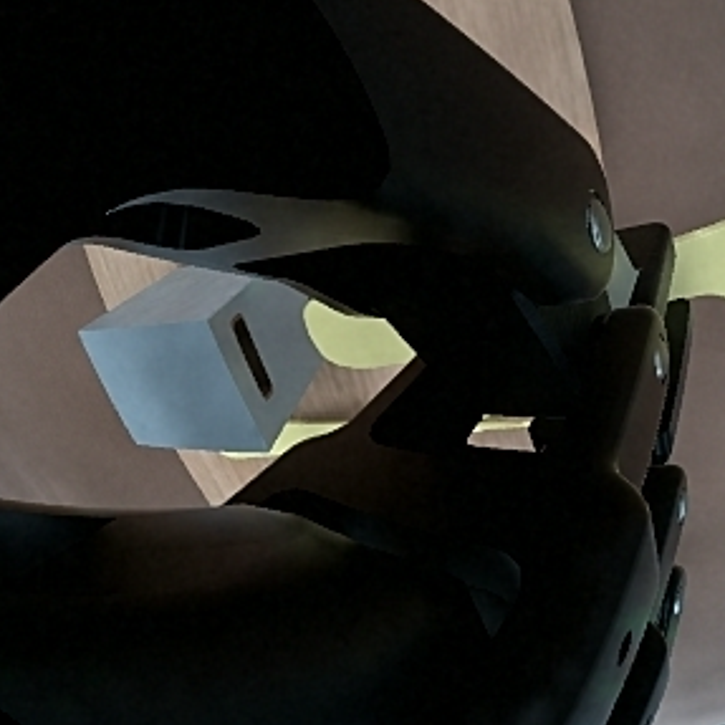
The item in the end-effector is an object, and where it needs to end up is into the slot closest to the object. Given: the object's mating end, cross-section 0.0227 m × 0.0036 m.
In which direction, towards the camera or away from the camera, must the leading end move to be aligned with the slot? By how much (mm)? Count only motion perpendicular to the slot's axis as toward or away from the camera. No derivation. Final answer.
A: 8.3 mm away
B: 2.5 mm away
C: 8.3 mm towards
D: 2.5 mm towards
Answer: A
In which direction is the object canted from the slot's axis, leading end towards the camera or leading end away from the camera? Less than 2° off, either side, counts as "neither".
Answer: Away
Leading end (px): (312, 335)
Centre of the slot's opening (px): (252, 358)
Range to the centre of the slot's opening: 15.0 cm
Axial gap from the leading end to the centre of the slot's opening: 25.5 mm
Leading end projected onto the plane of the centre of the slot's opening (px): (235, 343)
